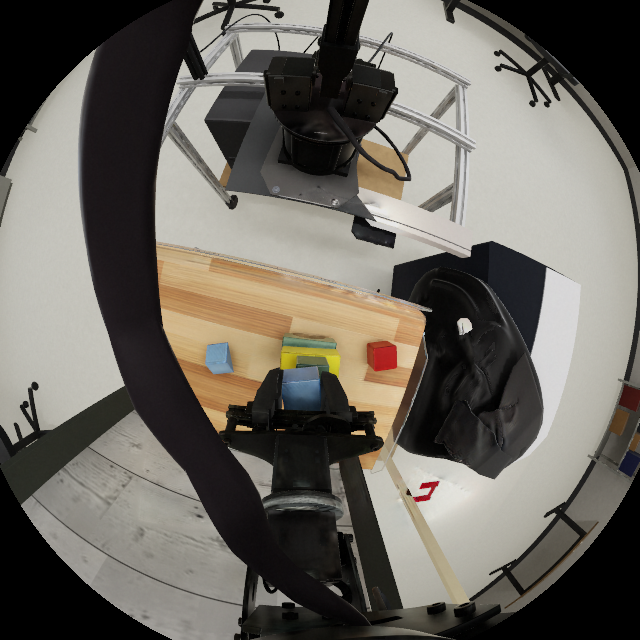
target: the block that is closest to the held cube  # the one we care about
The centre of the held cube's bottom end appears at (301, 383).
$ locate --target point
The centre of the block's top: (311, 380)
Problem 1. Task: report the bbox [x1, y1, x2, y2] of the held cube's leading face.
[282, 365, 319, 399]
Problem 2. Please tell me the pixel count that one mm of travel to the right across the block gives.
1.1
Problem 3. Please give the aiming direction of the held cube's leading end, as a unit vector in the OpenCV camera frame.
[-0.08, -0.13, 0.99]
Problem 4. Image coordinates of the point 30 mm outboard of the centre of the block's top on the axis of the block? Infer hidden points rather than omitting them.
(313, 394)
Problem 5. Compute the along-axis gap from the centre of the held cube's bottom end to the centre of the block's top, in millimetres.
5.8
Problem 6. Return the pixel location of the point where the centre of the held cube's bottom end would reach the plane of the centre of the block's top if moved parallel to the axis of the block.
(301, 380)
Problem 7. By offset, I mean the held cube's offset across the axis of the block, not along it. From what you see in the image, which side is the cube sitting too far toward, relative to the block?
The left
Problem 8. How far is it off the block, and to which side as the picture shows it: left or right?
9.0 mm to the left
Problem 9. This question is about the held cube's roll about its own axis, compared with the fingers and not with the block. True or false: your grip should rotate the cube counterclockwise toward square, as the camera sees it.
False
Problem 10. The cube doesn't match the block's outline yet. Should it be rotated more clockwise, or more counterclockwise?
It should be rotated more clockwise.
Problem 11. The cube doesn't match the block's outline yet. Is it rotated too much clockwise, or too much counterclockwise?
It's rotated too much counterclockwise.
